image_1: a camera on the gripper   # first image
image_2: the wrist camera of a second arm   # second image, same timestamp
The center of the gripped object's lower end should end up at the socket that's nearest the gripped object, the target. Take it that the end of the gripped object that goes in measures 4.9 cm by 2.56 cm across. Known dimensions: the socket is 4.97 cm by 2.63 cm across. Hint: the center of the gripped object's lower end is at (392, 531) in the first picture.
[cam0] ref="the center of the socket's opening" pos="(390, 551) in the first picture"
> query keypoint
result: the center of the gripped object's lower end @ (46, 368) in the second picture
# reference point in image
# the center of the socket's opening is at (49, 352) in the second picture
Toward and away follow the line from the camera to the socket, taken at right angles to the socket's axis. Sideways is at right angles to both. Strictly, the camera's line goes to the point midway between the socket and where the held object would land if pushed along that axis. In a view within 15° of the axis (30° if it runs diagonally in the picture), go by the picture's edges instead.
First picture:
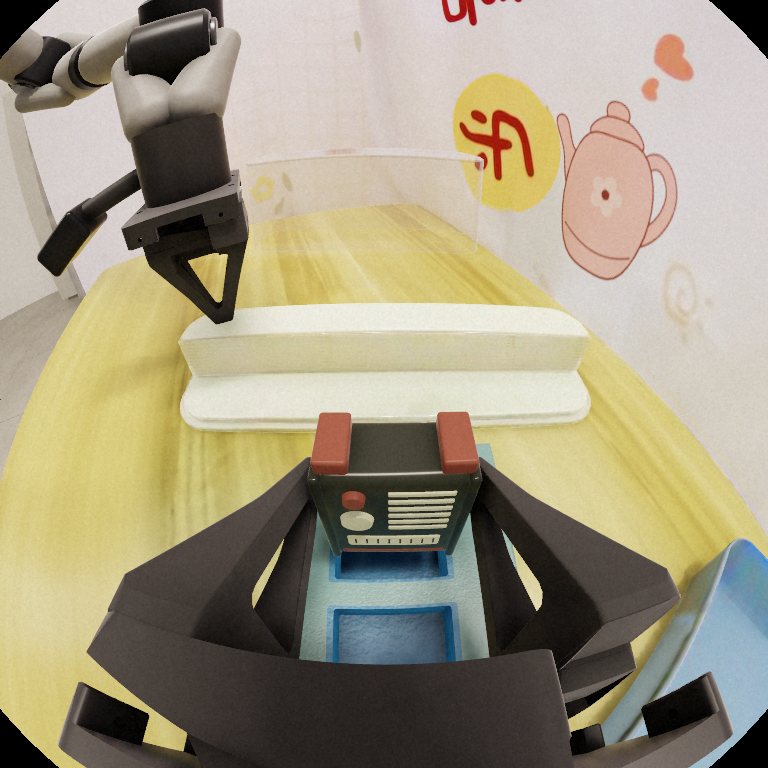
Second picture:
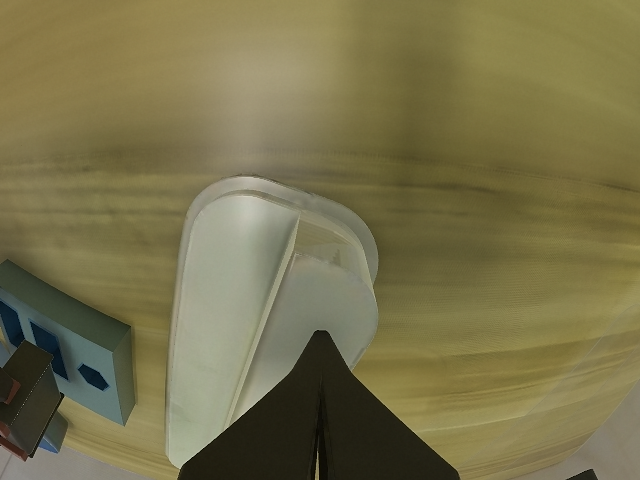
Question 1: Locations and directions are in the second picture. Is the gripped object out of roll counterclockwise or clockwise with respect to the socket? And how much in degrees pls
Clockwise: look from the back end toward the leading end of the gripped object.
clockwise, 1°
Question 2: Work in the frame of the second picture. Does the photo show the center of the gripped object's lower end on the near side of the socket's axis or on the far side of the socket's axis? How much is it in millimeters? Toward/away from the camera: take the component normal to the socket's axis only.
near side, 2.3 mm
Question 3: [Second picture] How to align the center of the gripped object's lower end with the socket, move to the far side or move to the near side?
far side
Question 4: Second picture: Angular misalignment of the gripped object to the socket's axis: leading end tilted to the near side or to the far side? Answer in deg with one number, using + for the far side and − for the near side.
3
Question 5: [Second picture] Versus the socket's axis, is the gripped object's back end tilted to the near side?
yes
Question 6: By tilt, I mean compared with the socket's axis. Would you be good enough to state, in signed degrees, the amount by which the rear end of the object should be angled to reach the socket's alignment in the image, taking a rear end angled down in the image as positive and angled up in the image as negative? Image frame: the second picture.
-3°
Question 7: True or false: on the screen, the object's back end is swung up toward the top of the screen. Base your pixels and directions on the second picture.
False
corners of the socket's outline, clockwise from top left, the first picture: (337, 525), (442, 523), (448, 576), (334, 579)
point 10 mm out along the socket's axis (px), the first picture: (391, 544)
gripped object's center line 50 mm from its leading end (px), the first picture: (394, 464)
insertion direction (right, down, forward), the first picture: [-0.01, 0.71, 0.70]
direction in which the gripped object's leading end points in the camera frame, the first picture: [0.01, 0.76, 0.65]
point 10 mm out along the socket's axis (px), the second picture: (41, 362)
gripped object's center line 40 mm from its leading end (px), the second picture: (18, 411)
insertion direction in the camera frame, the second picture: [0.01, -0.42, 0.91]
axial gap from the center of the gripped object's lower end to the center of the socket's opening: 12.1 mm
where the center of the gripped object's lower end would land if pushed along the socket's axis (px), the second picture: (54, 356)
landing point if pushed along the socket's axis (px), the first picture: (392, 541)
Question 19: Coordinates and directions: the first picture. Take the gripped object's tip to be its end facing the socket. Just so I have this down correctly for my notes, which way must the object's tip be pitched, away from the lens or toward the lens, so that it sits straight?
Away
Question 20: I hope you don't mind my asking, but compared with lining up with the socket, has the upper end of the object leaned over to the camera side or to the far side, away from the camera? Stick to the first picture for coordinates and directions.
Far side
